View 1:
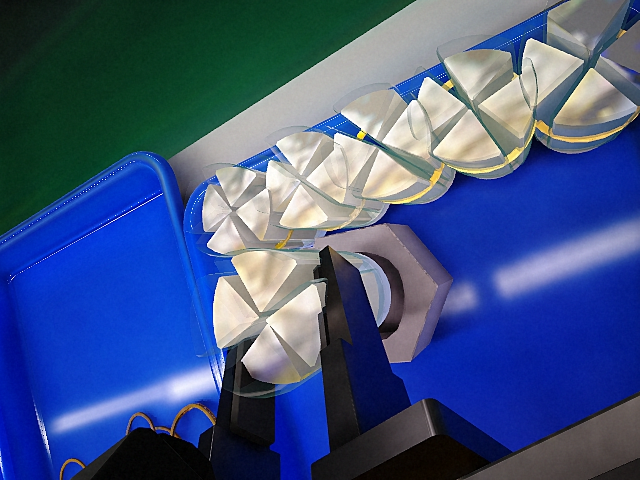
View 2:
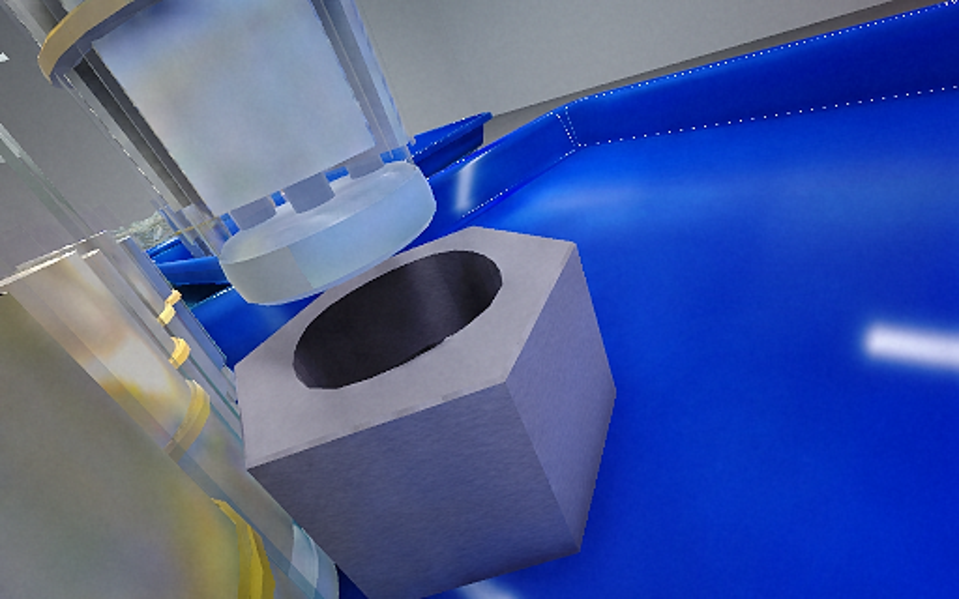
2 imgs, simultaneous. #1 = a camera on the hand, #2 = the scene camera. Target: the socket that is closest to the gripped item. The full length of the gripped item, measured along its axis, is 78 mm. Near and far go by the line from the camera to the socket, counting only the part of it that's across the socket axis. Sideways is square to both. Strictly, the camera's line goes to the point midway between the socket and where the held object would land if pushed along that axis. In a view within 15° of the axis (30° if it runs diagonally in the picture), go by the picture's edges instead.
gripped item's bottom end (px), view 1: (351, 294)
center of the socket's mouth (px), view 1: (360, 296)
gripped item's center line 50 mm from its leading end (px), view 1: (294, 309)
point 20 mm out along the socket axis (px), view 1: (343, 302)
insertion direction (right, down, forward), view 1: [0.44, 0.00, 0.90]
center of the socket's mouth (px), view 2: (395, 306)
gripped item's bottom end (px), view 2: (345, 250)
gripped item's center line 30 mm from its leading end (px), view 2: (243, 71)
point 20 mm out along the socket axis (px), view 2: (344, 211)
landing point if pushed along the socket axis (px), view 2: (380, 311)
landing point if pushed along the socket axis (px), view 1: (362, 290)

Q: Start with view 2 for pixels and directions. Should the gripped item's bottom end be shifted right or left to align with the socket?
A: right

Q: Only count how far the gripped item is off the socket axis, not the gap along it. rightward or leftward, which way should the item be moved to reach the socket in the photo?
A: rightward

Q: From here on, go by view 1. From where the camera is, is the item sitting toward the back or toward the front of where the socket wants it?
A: front

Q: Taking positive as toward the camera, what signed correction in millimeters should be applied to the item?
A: -2.1 mm
